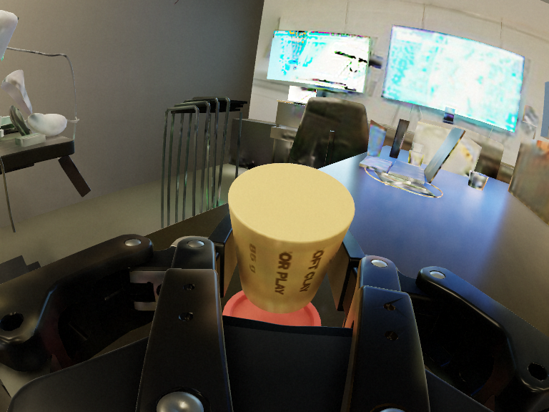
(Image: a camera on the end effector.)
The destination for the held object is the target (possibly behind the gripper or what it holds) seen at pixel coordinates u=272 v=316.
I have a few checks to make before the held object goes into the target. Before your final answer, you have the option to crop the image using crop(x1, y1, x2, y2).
crop(120, 112, 420, 412)
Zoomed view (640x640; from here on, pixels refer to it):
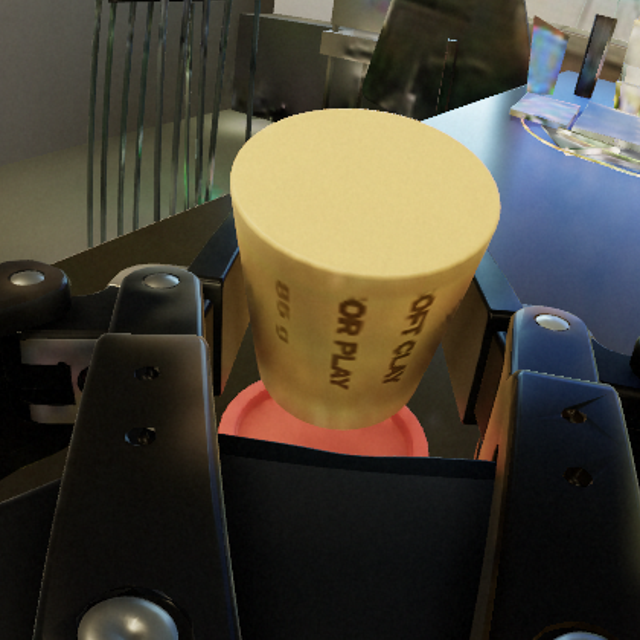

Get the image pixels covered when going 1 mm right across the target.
3.9

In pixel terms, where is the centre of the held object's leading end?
(339, 360)

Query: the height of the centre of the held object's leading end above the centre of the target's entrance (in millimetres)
25.4

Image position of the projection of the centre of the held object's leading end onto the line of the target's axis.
(339, 359)

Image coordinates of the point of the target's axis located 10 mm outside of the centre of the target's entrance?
(330, 407)

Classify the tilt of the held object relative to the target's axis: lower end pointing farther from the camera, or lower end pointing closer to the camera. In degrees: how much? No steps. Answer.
17° farther

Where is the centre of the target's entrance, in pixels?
(325, 435)

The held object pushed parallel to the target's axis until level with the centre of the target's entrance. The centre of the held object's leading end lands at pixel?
(325, 436)

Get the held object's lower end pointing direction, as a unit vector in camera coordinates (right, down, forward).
[-0.08, 0.78, 0.63]

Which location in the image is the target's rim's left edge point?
(237, 418)

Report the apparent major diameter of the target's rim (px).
180

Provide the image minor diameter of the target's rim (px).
124

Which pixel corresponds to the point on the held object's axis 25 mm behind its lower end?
(351, 287)
